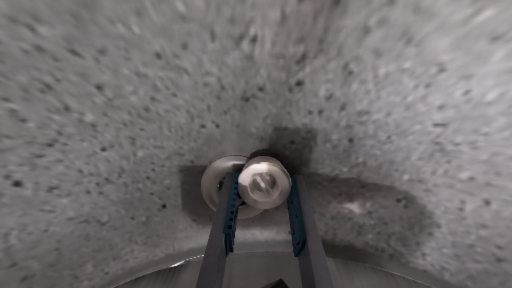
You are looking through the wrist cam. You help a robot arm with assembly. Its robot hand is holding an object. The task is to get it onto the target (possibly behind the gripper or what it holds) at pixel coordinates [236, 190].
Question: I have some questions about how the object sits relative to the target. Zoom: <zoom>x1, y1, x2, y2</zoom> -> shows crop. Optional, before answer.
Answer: <zoom>150, 70, 360, 280</zoom>
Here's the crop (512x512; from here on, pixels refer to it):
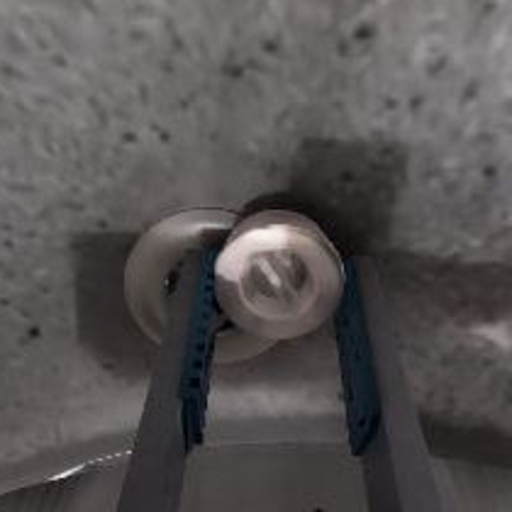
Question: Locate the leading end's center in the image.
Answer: (277,256)
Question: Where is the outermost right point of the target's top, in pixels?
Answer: (294,305)
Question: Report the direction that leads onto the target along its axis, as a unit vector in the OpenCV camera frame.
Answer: [0.04, -0.32, 0.95]
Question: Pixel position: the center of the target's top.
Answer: (211,294)
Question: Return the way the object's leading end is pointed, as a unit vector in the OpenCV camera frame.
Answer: [0.03, -0.30, 0.95]
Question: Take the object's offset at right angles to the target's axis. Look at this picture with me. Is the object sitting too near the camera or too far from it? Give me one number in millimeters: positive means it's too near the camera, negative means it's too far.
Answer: +17.3 mm
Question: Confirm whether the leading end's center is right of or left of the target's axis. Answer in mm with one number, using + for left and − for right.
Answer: -19.1
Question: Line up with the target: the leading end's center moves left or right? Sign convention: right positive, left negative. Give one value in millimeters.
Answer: -19.1
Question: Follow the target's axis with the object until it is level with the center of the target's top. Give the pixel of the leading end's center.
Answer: (277,254)
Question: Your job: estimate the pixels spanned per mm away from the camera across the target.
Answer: 2.7
